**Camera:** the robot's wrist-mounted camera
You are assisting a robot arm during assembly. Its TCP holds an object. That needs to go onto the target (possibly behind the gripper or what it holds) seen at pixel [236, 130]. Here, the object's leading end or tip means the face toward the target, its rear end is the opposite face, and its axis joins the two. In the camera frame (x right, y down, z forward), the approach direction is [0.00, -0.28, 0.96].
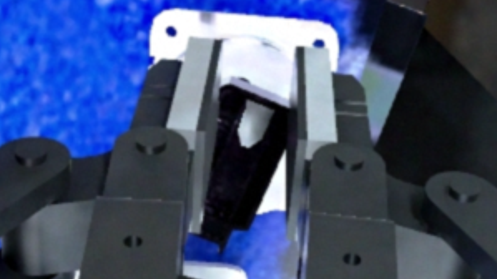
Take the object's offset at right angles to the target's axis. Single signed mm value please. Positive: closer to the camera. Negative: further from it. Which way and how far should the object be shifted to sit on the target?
3.2
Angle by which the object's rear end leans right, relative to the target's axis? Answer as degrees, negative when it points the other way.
0.3
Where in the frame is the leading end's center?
(231, 158)
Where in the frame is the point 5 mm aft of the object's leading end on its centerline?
(231, 165)
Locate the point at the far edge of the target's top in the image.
(224, 217)
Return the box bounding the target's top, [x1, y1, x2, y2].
[145, 39, 328, 216]
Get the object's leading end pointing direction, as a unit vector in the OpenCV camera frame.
[0.00, -0.29, 0.96]
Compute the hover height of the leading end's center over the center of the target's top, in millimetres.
11.3
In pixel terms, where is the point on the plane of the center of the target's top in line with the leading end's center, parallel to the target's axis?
(234, 144)
